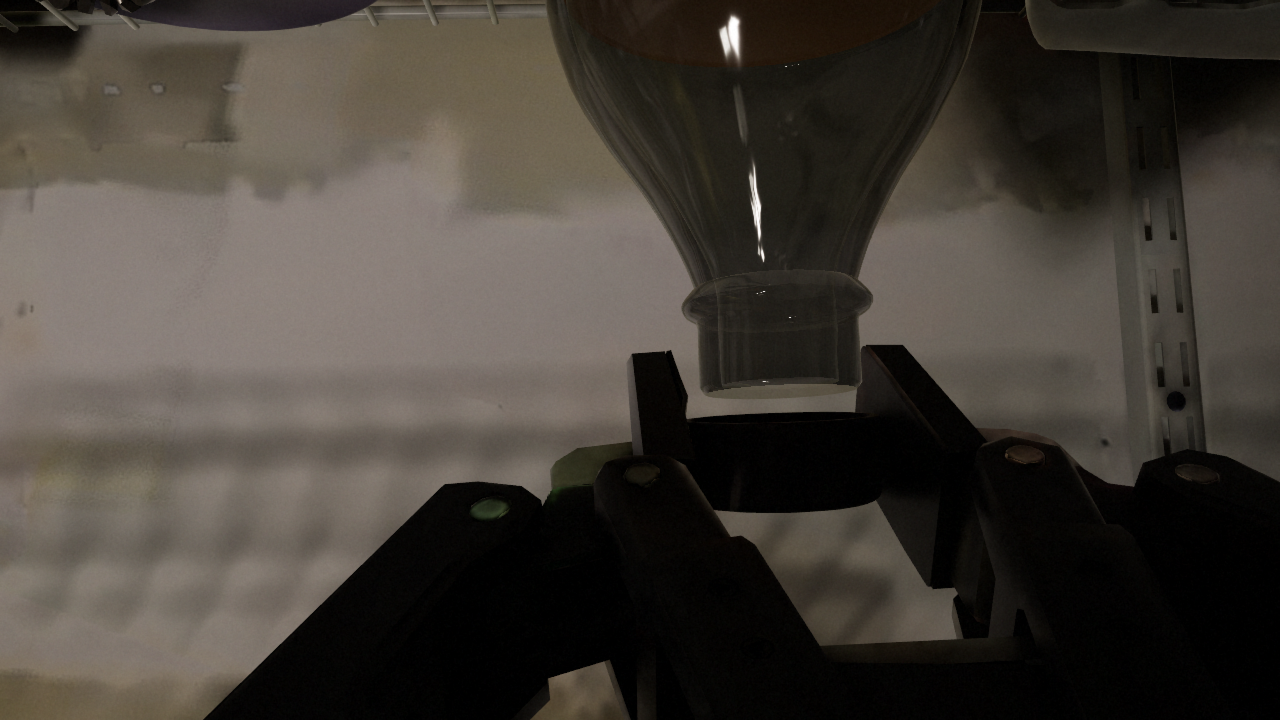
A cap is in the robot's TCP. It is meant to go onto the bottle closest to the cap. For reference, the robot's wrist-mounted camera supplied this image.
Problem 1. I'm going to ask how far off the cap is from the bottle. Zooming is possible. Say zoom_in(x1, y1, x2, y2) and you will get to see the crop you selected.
zoom_in(630, 290, 950, 610)
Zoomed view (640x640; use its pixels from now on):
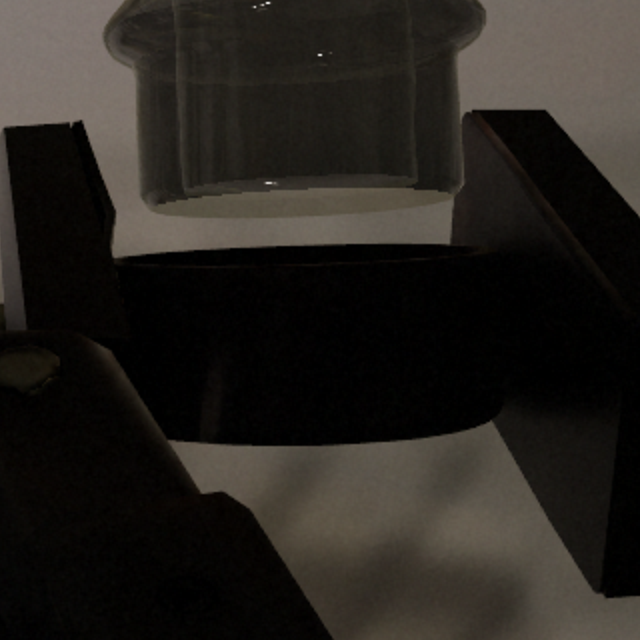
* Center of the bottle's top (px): [298, 206]
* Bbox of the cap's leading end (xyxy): [102, 243, 499, 267]
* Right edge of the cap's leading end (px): [500, 248]
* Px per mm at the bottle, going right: 13.2
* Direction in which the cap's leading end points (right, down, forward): [-0.04, -1.00, 0.01]
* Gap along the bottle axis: 4 mm
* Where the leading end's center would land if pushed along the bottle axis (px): [297, 207]
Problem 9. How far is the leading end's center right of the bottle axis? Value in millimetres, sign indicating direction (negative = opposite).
0
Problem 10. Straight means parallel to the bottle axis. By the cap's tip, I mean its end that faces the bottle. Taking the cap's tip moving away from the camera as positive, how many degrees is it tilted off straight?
-7°
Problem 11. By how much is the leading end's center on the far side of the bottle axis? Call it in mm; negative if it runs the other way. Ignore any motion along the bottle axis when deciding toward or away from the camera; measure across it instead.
1
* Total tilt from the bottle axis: 7°
